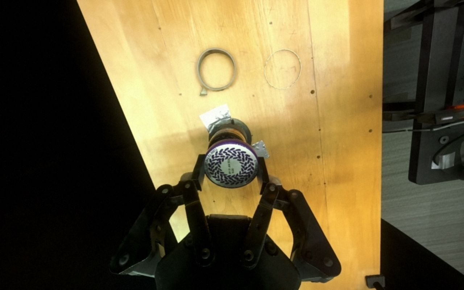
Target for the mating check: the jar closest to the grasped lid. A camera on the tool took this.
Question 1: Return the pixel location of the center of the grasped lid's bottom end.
[231, 162]
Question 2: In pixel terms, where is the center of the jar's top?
[226, 156]
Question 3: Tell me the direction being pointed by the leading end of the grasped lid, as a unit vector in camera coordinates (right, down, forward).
[0.02, -0.45, 0.89]
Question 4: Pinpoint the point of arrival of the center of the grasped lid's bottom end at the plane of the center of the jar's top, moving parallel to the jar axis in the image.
[232, 153]
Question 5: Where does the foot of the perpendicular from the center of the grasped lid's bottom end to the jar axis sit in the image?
[224, 166]
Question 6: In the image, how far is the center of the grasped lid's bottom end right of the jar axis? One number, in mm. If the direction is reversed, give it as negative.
8.1
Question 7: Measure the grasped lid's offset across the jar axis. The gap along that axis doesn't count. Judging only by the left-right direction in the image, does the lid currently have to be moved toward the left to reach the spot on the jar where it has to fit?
Yes
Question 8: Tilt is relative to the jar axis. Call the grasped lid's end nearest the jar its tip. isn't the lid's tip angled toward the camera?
yes
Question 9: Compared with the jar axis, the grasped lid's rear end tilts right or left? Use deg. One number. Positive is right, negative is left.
2
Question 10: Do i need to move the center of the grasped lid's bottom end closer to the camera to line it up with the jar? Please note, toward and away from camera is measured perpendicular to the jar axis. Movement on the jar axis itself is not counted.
no
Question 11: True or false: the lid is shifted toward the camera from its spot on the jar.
True
